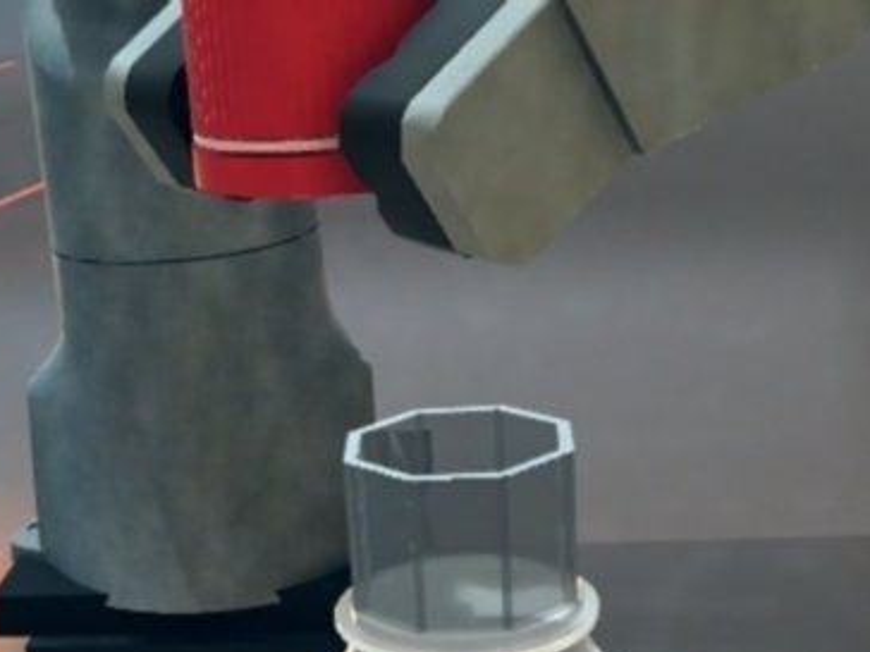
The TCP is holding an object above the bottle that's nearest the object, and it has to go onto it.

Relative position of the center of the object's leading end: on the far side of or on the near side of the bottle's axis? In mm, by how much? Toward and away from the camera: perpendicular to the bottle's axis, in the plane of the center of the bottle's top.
near side, 1.5 mm
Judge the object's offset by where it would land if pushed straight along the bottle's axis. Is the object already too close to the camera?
Yes
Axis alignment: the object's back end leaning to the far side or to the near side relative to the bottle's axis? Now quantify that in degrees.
0°
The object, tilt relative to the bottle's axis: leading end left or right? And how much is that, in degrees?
right, 1°
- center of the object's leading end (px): (349, 171)
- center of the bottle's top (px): (457, 441)
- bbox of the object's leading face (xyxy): [196, 144, 504, 203]
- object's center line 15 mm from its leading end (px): (338, 19)
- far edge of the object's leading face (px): (351, 148)
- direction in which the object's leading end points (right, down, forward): [0.10, 0.92, 0.37]
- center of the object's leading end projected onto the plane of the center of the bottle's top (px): (368, 451)
